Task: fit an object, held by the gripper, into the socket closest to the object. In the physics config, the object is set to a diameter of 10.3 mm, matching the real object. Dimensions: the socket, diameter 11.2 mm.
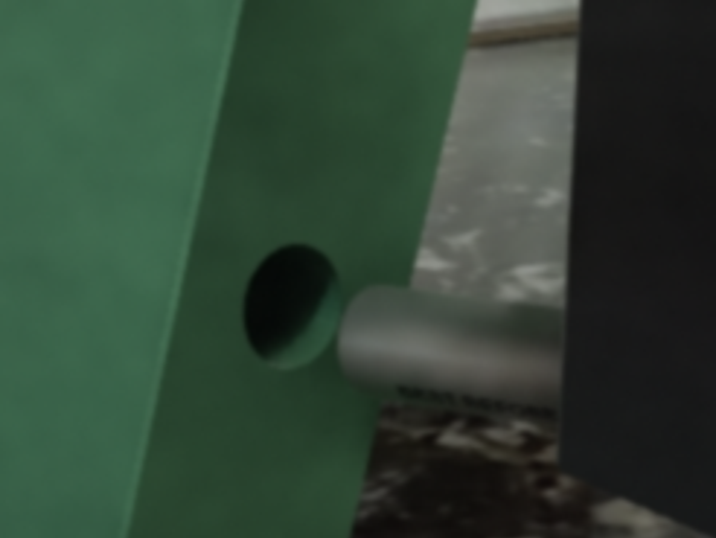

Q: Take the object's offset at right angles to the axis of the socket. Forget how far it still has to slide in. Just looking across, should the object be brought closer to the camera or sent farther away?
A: closer
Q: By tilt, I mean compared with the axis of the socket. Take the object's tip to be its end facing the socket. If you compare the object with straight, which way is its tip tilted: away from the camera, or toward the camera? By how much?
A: Toward the camera, 5 degrees
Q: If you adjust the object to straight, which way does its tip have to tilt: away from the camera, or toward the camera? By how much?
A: Away from the camera, 5 degrees
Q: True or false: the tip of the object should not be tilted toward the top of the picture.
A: False
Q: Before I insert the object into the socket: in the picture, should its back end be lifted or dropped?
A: Dropped
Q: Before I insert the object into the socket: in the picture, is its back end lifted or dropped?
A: Lifted
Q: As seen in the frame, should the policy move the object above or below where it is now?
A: Above
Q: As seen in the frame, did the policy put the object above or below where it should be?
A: Below
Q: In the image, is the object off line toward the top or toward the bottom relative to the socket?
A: Toward the bottom
